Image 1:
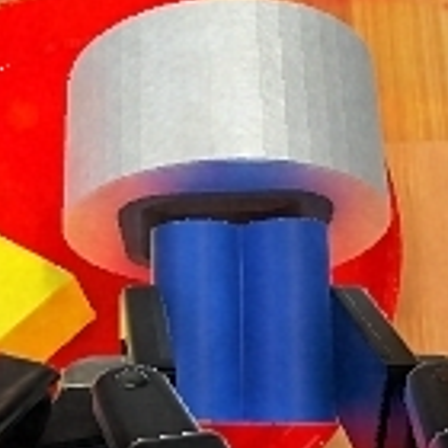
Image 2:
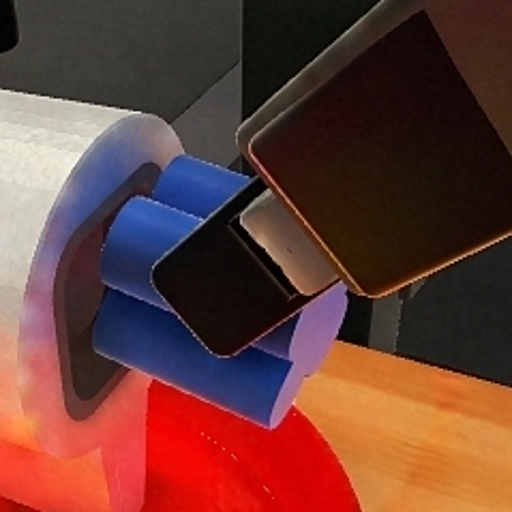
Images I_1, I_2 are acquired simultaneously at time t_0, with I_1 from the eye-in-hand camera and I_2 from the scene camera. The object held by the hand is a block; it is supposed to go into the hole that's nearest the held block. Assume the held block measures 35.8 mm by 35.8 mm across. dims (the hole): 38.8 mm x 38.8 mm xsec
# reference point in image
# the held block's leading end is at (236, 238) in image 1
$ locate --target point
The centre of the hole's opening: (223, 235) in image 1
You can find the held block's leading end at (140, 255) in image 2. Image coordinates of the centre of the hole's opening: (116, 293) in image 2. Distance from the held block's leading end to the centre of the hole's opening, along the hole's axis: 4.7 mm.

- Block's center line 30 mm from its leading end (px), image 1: (239, 379)
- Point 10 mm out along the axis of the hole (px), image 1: (224, 276)
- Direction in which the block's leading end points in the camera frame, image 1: [0.01, -0.98, 0.20]
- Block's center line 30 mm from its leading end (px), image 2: (276, 309)
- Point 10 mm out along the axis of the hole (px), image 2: (158, 304)
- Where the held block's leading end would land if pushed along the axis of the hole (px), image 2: (119, 250)
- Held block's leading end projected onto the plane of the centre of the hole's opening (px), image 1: (235, 218)
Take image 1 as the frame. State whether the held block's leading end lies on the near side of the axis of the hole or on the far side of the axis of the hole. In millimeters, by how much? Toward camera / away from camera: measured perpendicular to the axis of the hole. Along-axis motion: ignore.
Near side, 9.1 mm
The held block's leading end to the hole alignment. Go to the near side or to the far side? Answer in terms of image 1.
Far side
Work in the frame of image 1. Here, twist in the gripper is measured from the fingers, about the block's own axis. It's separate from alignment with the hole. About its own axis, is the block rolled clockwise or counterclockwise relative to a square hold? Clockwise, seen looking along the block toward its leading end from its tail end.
Counterclockwise
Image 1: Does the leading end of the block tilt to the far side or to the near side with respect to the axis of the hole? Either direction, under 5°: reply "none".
Near side
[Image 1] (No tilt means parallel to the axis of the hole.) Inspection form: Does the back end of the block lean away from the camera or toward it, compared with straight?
The back end leans 9° away from the camera.
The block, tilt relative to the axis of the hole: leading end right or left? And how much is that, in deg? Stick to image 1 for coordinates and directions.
Right, 1°
